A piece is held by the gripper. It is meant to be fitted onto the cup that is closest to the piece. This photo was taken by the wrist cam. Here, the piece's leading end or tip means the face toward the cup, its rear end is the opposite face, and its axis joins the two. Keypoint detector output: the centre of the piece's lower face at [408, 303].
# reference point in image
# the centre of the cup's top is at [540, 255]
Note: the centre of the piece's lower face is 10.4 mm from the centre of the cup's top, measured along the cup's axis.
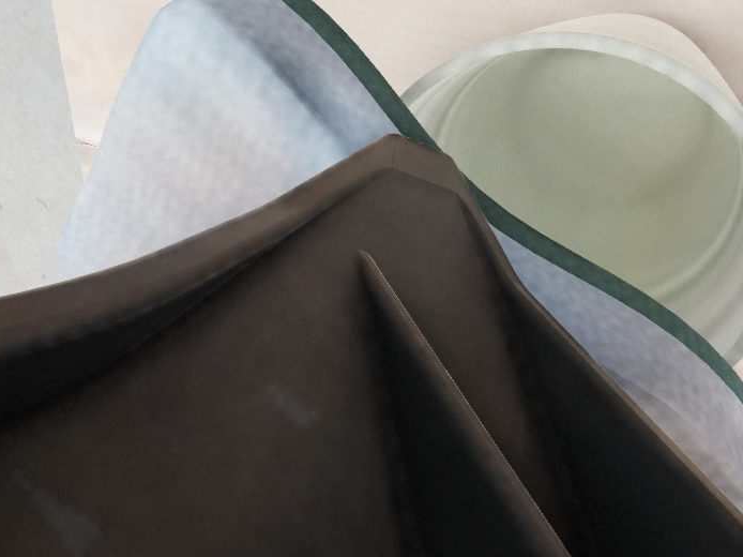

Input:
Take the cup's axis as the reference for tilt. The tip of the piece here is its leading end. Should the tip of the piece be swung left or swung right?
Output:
It should be swung right.
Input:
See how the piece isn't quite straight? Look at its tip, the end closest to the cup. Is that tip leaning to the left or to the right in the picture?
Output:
Left
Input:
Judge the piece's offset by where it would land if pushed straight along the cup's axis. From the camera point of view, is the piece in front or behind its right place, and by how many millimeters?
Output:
Behind, 17 mm
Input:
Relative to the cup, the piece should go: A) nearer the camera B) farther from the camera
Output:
A
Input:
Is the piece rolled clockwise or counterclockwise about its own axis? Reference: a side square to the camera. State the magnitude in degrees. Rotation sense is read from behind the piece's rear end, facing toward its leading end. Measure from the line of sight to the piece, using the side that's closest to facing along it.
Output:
12.9° clockwise
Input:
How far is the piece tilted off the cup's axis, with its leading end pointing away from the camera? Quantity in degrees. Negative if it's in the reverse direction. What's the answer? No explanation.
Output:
-0.7
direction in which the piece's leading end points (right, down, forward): [0.41, -0.53, 0.74]
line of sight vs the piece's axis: 38.4°
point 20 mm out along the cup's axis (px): [513, 311]
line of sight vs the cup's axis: 29.3°
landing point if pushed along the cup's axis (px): [426, 277]
